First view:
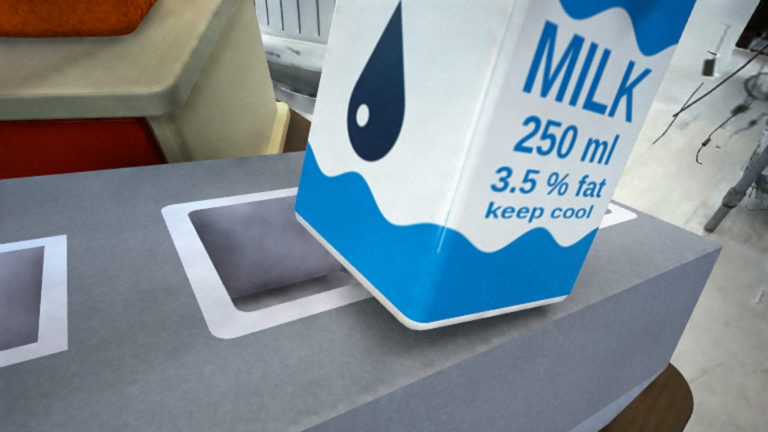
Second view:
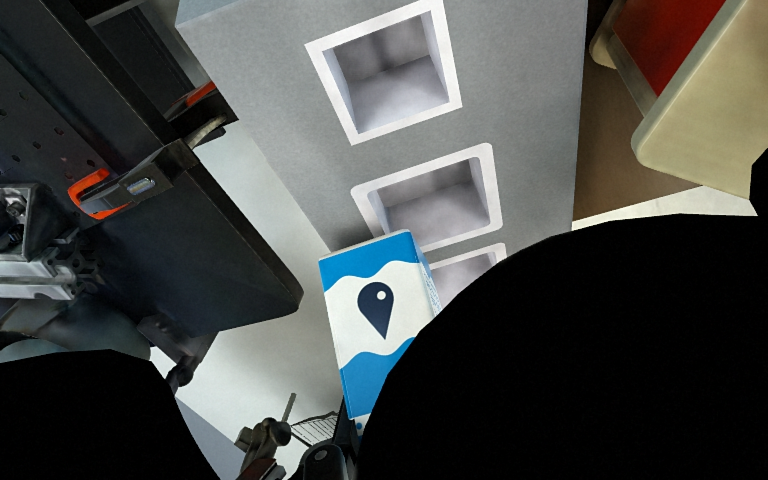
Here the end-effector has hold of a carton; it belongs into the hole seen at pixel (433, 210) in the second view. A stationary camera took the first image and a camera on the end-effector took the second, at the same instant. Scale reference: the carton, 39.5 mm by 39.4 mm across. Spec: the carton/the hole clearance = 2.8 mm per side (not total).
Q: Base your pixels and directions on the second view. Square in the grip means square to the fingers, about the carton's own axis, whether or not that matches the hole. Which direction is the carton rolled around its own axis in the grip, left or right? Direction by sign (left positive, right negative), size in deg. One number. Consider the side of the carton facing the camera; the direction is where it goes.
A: 2.5
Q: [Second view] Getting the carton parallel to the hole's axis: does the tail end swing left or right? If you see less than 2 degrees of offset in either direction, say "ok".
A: ok
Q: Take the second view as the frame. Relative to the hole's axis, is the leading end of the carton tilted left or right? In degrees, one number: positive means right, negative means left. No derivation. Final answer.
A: -1.4
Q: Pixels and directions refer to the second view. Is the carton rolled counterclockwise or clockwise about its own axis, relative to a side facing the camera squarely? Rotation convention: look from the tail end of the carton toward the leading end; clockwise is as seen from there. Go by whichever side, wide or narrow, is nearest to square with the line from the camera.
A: counterclockwise
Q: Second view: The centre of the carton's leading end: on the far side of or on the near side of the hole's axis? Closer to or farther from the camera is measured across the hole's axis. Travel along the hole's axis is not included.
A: far side
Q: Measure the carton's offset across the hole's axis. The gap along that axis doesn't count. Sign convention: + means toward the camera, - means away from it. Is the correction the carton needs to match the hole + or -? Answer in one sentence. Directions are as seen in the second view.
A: The correction is +.
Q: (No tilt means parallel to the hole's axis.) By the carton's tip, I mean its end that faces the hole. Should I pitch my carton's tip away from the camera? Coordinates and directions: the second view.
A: Yes.
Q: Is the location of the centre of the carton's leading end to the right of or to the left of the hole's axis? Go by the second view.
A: left
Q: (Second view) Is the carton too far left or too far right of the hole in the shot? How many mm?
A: Left, 29 mm
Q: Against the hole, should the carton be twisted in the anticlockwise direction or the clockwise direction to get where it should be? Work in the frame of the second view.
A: clockwise
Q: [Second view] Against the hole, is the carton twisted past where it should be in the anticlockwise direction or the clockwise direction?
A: anticlockwise
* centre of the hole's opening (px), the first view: [308, 233]
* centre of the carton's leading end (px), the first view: [425, 262]
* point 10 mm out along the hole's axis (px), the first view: [309, 194]
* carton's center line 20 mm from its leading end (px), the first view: [456, 161]
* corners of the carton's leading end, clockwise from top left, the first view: [289, 221], [433, 221], [567, 305], [409, 340]
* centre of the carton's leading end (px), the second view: [374, 257]
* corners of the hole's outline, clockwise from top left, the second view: [365, 192], [479, 154], [491, 224], [395, 254]
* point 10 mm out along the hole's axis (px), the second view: [439, 228]
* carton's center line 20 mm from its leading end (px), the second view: [385, 300]
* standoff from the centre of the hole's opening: 6 mm
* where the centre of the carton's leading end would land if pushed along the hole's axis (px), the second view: [372, 245]
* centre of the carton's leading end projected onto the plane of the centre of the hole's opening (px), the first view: [421, 289]
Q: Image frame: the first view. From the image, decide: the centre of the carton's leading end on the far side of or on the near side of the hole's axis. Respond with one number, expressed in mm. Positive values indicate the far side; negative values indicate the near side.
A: -20
